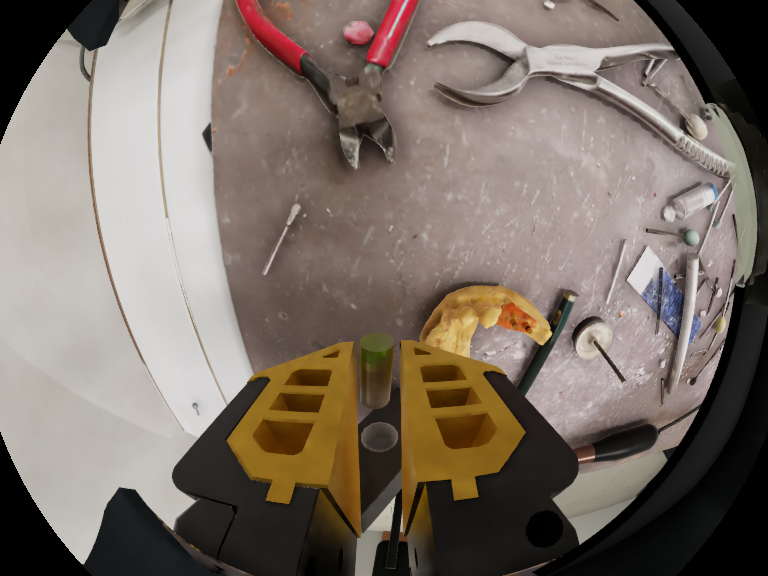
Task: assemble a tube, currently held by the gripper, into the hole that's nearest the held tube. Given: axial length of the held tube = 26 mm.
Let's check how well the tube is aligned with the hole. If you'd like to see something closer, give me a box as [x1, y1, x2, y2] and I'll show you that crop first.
[290, 310, 500, 520]
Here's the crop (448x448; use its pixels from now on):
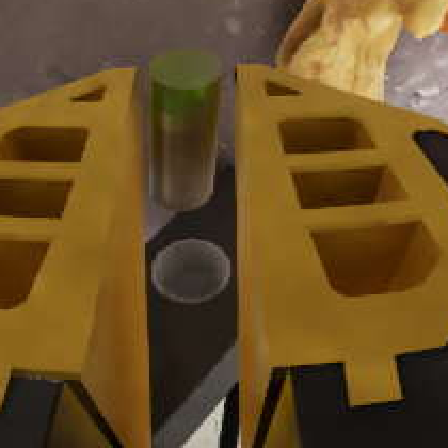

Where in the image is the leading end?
(181, 188)

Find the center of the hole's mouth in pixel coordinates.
(191, 270)

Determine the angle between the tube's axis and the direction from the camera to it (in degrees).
44

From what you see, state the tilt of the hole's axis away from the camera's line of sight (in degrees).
36

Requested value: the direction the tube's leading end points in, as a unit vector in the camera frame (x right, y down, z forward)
[-0.04, 0.92, 0.39]

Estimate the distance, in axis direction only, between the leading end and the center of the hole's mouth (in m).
0.0314

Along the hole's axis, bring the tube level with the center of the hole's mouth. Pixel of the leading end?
(178, 285)

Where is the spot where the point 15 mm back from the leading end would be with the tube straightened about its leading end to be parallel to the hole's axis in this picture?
(182, 125)

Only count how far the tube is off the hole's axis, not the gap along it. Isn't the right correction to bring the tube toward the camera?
No

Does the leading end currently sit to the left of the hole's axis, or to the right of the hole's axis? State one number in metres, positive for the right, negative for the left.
-0.0026

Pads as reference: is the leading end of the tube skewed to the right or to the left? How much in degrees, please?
3 degrees left
